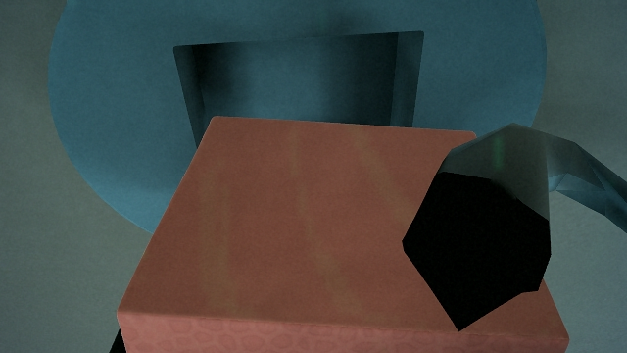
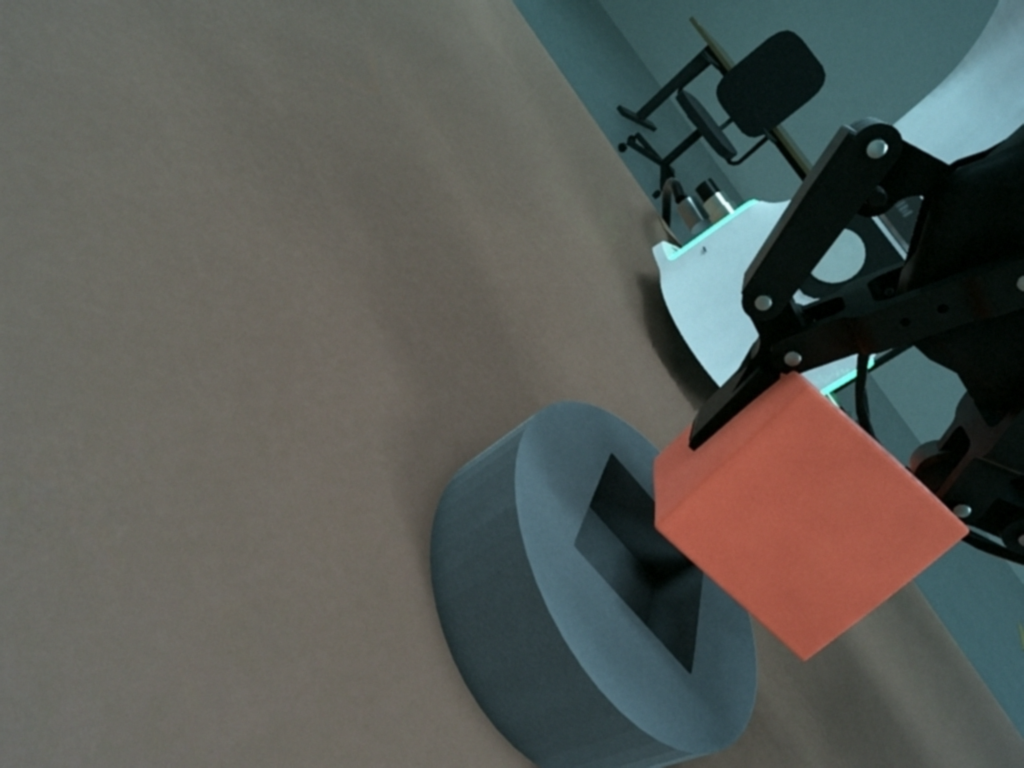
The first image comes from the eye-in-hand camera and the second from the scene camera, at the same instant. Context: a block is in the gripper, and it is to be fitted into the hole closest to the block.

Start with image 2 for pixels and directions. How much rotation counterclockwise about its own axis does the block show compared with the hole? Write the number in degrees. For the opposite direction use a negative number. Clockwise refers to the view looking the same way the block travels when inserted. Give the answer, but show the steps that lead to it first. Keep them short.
Across its leading end, its midline runs from (652, 489) to (785, 607)
Matched to the hole, that would run from (652, 490) to (784, 605)
So it's rolled about 3° clockwise
=> -3

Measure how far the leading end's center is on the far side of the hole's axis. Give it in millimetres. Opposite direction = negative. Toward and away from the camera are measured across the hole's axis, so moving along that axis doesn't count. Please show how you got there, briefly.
Image 2: leading end at (718, 548), hole at (647, 553)
Image 1: leading end at (338, 226), hole at (305, 132)
Let g be the gap along the axis, d the offset away from image 2's camera, and s the offset downward in image 2
s ≈ 9.0 mm
In image 2 it looks 22.4 mm out along the axis: 0.87 g + 0.49 d - 0.01 s = 22.4
In image 1 it looks 24.8 mm out along the axis: 0.68 g - 0.62 d + 0.4 s = 24.8
Solving: g = 27.9 mm, d = -3.6 mm
=> -3.6

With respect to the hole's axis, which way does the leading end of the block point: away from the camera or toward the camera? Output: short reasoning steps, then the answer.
If it were straight, the block would be seen about 66° from end-on
It's seen about 75° from end-on
Its rear end leans 75 - 66 = 9° away from the camera, so its leading end points toward the camera
=> toward

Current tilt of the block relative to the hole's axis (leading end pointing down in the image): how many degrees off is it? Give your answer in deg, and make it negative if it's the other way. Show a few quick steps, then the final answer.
Leading end at (718, 548)
50 mm back along its center line: (833, 448)
If it were straight, that would be at (857, 483)
The difference has a component of 41.6 px up in the image
At about 3.41 px/mm, that's 41.6 / 3.41 = 12.2 mm
Its rear end leans asin(12.2 / 50) = 14° that way, so its leading end points down in the image
=> +14

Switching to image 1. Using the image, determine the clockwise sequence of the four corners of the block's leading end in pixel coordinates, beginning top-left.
(211, 114), (480, 127), (439, 316), (227, 303)

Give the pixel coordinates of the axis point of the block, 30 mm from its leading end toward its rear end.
(335, 315)

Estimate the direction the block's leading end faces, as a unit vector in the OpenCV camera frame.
[0.06, -0.54, 0.84]

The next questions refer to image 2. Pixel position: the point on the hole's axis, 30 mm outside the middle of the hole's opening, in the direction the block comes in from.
(714, 519)

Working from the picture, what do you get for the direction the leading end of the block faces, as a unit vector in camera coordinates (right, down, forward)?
[-0.64, 0.71, 0.30]

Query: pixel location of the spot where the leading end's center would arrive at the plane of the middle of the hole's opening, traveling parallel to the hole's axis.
(654, 578)

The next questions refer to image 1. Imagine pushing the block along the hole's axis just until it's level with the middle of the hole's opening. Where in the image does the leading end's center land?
(326, 150)

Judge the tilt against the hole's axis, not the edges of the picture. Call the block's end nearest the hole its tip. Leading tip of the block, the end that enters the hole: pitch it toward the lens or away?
Toward the lens

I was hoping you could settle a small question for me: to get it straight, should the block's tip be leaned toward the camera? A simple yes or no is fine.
Yes
